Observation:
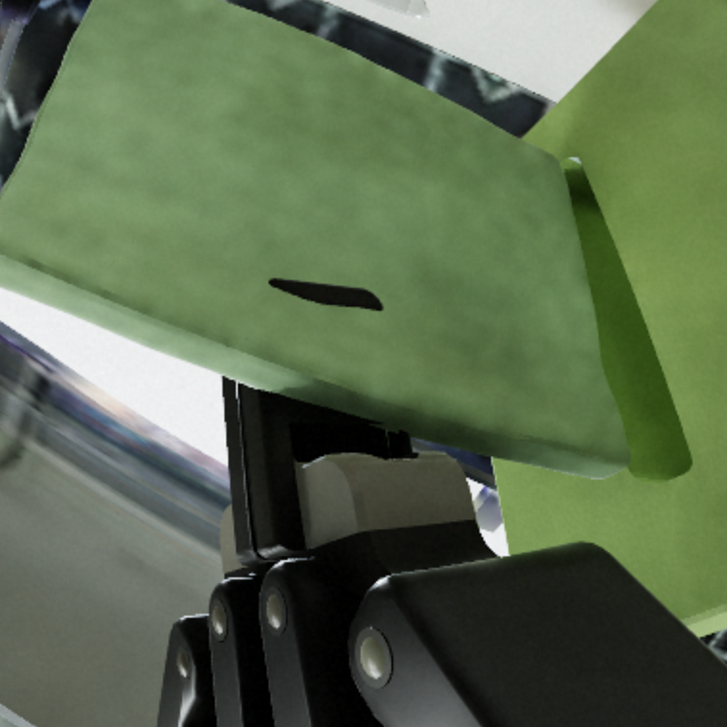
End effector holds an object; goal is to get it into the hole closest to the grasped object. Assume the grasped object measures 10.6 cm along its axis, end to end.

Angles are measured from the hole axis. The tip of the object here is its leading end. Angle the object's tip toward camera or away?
away

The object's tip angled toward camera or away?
toward

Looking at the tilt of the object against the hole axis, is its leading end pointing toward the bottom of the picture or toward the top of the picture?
down

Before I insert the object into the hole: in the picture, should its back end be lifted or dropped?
Dropped

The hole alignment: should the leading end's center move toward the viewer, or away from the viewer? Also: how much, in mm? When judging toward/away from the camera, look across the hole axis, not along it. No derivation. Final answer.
away, 0.7 mm
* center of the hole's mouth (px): [601, 308]
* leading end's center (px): [582, 305]
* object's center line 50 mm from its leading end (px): [361, 218]
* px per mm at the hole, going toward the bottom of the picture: 5.0
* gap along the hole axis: 6.7 mm
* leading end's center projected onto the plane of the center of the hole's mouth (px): [603, 312]
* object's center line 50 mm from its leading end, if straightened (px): [374, 235]
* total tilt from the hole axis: 8°
